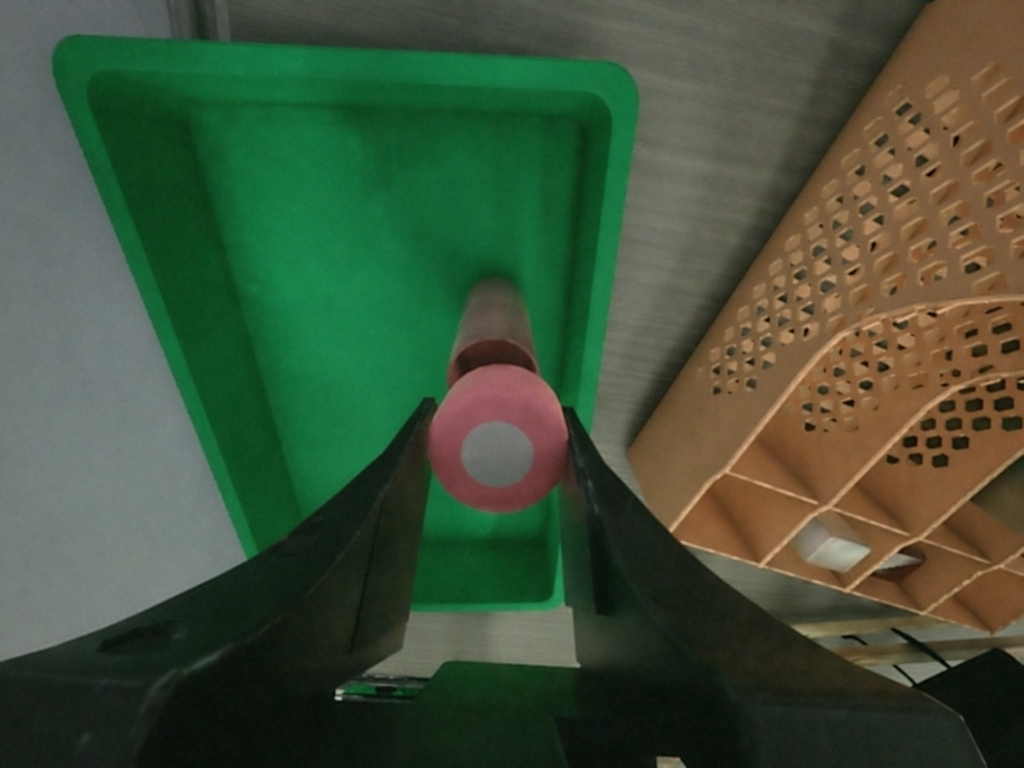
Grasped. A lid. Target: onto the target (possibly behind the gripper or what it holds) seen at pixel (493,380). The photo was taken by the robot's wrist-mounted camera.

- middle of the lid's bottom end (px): (501, 423)
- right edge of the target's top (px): (541, 380)
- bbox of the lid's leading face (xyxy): [440, 364, 562, 478]
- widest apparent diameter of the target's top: 95 px
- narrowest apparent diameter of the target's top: 84 px
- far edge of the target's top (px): (493, 420)
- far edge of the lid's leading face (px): (500, 478)
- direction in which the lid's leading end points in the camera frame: [0.02, -0.28, 0.96]
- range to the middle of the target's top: 17.4 cm
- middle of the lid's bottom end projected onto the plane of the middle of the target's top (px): (501, 380)
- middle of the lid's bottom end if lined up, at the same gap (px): (492, 423)
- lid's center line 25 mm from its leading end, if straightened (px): (501, 468)

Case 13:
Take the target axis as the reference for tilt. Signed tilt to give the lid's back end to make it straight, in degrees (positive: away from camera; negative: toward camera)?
+11°

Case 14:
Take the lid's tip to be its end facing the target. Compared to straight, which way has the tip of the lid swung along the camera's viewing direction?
Away from the camera
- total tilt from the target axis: 12°
